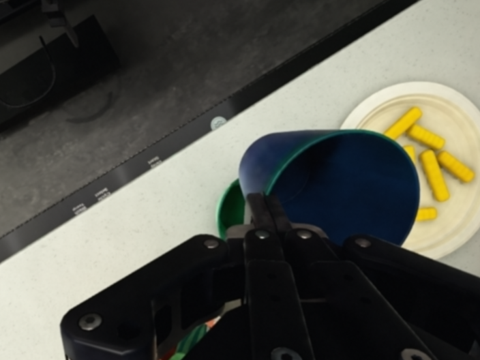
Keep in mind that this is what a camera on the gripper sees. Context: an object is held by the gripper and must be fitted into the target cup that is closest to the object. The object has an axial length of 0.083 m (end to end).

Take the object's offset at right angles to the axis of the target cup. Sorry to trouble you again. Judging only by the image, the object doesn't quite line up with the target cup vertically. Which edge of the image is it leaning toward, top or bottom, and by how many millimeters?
Top, 35.5 mm
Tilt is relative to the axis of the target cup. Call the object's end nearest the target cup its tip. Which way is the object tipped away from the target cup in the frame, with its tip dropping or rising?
rising
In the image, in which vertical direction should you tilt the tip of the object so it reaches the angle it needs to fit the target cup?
Down
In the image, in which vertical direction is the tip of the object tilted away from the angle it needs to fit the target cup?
Up
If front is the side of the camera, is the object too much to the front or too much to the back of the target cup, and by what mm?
Too much to the front, 10.9 mm.
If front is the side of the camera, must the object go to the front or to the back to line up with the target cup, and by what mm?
To the back, 10.9 mm.
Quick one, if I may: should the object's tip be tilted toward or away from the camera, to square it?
Away
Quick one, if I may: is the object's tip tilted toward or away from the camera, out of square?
Toward
